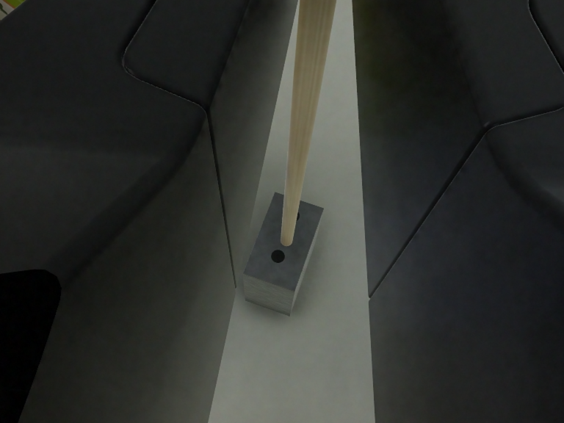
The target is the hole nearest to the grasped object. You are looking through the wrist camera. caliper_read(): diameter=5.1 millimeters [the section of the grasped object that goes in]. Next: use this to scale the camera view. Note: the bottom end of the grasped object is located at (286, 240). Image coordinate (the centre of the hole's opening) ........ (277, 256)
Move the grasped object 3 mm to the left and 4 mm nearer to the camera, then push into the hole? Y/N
No. Swing the grasped object's top 6° further from the camera, pivoting on its leading end. Then make that move, and guide it straight in.
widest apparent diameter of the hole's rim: 14 px
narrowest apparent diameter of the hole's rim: 13 px
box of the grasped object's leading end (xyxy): [280, 234, 292, 246]
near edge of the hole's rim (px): (277, 262)
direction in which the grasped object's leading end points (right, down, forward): [-0.03, 0.30, 0.95]
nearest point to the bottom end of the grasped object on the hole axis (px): (278, 249)
